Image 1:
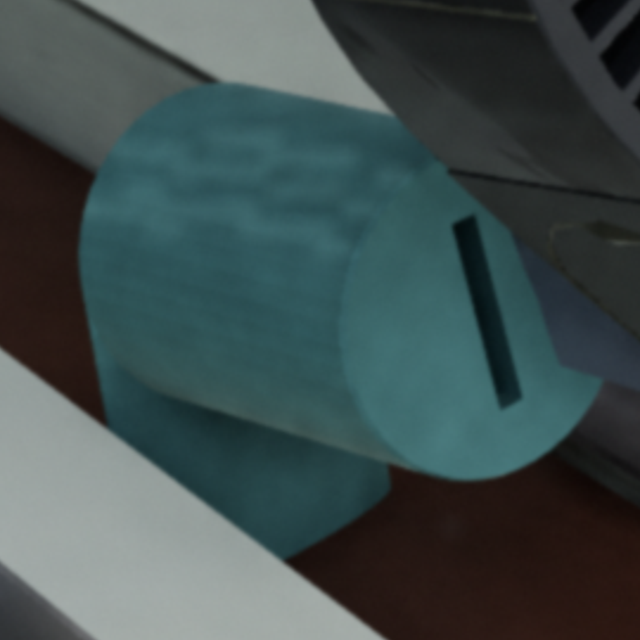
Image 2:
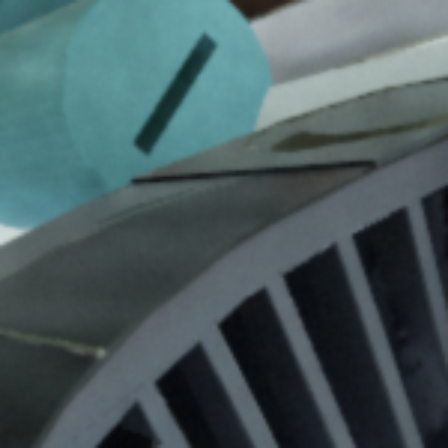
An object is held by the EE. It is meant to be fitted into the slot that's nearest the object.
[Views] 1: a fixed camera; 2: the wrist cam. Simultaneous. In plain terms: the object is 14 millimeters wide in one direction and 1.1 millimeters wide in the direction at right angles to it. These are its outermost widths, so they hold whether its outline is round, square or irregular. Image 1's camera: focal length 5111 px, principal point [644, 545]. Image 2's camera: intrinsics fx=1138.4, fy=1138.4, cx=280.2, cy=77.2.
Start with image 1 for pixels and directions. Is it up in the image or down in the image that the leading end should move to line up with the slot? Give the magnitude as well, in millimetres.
3.2 mm down

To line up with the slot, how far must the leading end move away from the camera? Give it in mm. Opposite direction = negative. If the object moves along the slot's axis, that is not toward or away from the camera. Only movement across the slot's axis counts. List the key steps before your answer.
Image 1: leading end at [534, 278], slot at [487, 312]
Image 2: leading end at [248, 153], slot at [176, 92]
Let g be the gap along the axis, d the offset away from image 1's camera, and s the offset downward in image 1
s ≈ -3.2 mm
In image 1 it looks 2.6 mm out along the axis: 0.6 g + 0.8 d + 0.01 s = 2.6
In image 2 it looks 7.2 mm across the axis (down is positive): -1.0 d - 0.07 s = 7.2
Solving: g = 13.7 mm, d = -7.0 mm
Answer: 7.0

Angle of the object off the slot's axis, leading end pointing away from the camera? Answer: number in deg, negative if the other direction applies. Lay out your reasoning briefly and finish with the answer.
Leading end at [534, 278]
10 mm back along its center line: [619, 304]
If it were straight, that would be at [619, 299]
The difference has a component of 1.5 px away from the camera
At about 11.32 px/mm, that's 1.5 / 11.32 = 0.1 mm
Its rear end leans asin(0.1 / 10) = 1° that way, so its leading end points towards the camera
Answer: -1

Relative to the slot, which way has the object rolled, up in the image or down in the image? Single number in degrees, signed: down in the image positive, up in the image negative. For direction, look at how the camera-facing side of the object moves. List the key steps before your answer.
Across its leading end, its midline runs from [502, 194] to [565, 361]
Matched to the slot, that would run from [512, 188] to [555, 367]
So it's rolled about 8° down in the image
Answer: 8

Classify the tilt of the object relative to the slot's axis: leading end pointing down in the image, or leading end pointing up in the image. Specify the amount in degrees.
2° up

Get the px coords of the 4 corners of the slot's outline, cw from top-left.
[451, 224], [474, 213], [522, 399], [500, 410]

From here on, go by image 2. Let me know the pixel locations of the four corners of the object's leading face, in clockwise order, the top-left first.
[268, 87], [277, 93], [226, 223], [217, 218]

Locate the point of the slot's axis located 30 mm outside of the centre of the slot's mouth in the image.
[363, 43]

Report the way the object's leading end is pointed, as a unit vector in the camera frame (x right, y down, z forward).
[-0.61, 0.17, 0.78]

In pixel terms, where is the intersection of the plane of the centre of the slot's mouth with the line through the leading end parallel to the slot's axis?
[172, 165]

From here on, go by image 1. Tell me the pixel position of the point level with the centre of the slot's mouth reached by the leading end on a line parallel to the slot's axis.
[423, 251]
